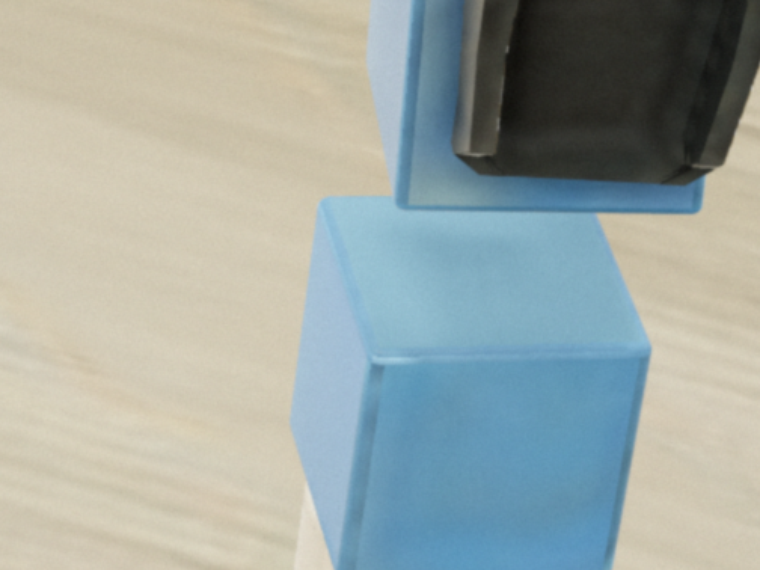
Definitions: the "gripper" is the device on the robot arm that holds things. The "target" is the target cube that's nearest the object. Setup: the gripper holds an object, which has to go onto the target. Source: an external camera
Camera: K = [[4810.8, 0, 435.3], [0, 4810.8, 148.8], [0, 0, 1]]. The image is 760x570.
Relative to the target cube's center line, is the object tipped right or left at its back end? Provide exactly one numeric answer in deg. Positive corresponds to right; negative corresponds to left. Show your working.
Bottom at [529, 137]
10 mm back along its center line: [538, 49]
If it were straight, that would be at [543, 52]
The difference has a component of 5.0 px left
At about 10.25 px/mm, that's 5.0 / 10.25 = 0.5 mm
Its back end leans asin(0.5 / 10) = 3° that way, so its bottom points right
Final answer: -3

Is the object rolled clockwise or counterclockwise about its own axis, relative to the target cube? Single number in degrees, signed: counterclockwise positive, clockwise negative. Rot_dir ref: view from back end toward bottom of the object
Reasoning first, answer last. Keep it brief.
Across its bottom, its midline runs from [377, 135] to [680, 140]
Matched to the target cube, that would run from [380, 144] to [677, 131]
So it's rolled about 7° clockwise
Final answer: -7

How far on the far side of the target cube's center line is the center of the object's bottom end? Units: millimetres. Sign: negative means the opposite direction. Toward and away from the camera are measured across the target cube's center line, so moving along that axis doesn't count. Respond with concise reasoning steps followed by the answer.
Bottom at [529, 137], target cube at [483, 268]
Gap along the axis ≈ 18.5 mm
Pushed straight on, it lands at [505, 290]
Its miss has a component of 17.8 px toward the camera
Scale that way ≈ 5.59 px/mm
Offset = 17.8 / 5.59 = 3.2 mm
Final answer: -3.2

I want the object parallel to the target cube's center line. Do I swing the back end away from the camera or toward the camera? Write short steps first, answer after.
Bottom at [529, 137]
10 mm back along its center line: [538, 49]
If it were straight, that would be at [543, 52]
The difference has a component of 2.6 px away from the camera
At about 5.37 px/mm, that's 2.6 / 5.37 = 0.5 mm
Its back end leans asin(0.5 / 10) = 3° that way, so its bottom points toward the camera
Final answer: toward

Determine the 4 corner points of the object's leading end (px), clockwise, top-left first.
[364, 60], [659, 65], [703, 218], [392, 214]

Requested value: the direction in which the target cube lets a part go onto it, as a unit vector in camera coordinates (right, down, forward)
[-0.12, 0.83, 0.54]

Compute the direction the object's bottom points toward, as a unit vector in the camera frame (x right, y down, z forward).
[-0.08, 0.86, 0.50]
